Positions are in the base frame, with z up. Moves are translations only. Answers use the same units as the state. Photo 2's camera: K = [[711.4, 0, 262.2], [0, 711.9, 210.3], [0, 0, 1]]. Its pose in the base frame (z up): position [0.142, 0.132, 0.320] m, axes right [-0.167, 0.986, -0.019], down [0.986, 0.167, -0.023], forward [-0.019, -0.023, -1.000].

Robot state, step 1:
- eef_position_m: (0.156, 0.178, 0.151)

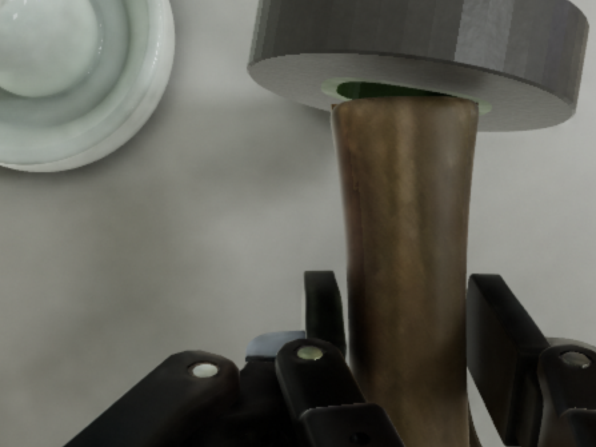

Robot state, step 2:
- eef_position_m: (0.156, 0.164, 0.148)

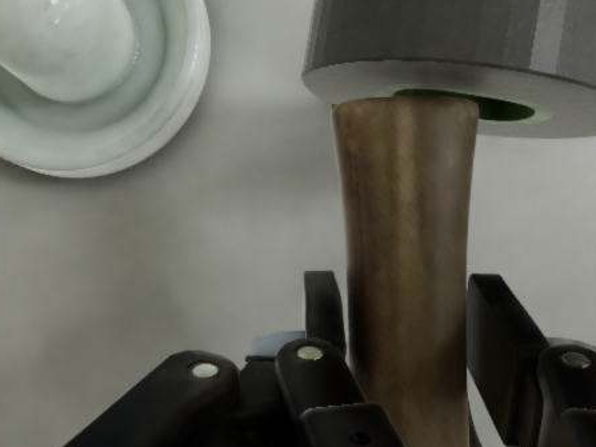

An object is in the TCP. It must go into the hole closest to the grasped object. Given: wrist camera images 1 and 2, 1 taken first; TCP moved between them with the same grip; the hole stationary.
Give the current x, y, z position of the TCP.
(0.156, 0.164, 0.148)

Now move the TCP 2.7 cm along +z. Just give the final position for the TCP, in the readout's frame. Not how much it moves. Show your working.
Now at (0.156, 0.164, 0.148)
Move by (0.000, 0.000, 0.027)
x: 0.156 + 0.000 = 0.156
y: 0.164 + 0.000 = 0.164
z: 0.148 + 0.027 = 0.175
Final answer: (0.156, 0.164, 0.175)

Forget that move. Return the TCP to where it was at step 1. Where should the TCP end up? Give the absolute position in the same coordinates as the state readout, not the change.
(0.156, 0.178, 0.151)
